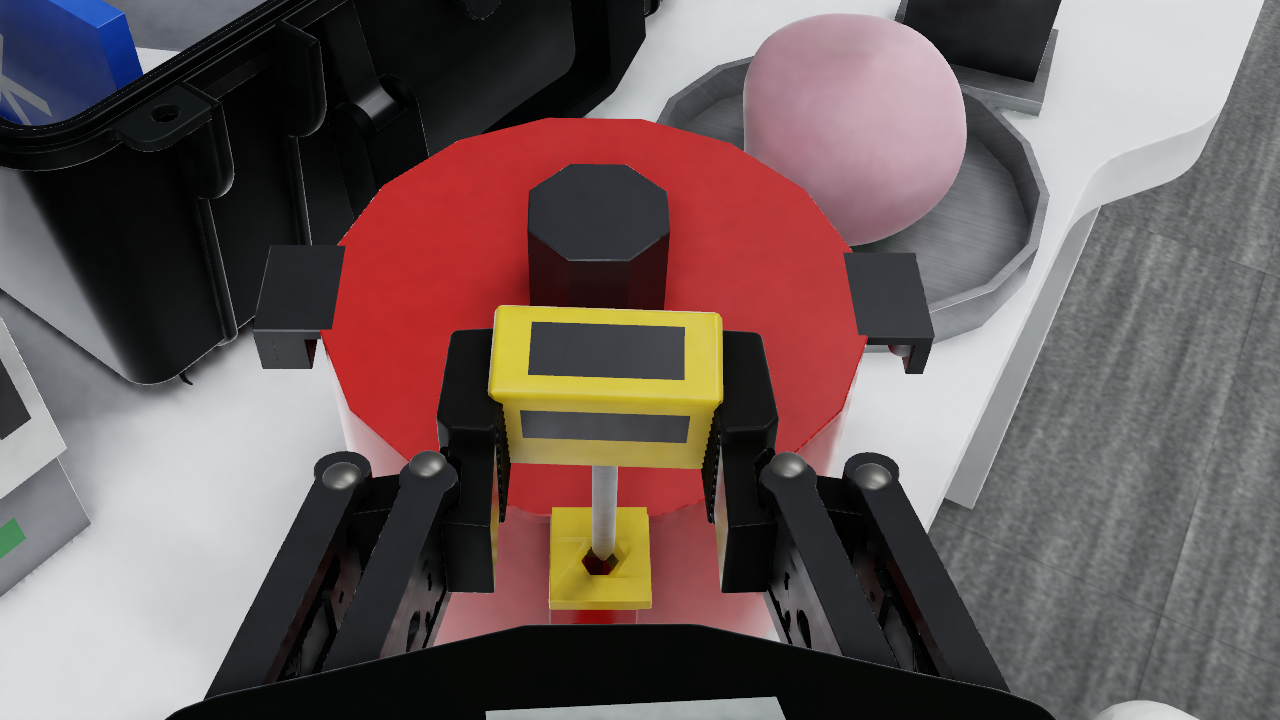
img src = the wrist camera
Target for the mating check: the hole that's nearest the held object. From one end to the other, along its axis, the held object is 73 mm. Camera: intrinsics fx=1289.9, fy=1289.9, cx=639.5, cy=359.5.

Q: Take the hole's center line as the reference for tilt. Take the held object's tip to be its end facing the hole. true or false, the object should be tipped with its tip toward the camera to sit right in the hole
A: true
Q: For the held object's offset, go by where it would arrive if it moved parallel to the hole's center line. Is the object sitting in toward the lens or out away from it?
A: in
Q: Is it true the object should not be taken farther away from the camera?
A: No
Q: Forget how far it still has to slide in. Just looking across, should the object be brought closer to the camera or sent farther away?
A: farther away
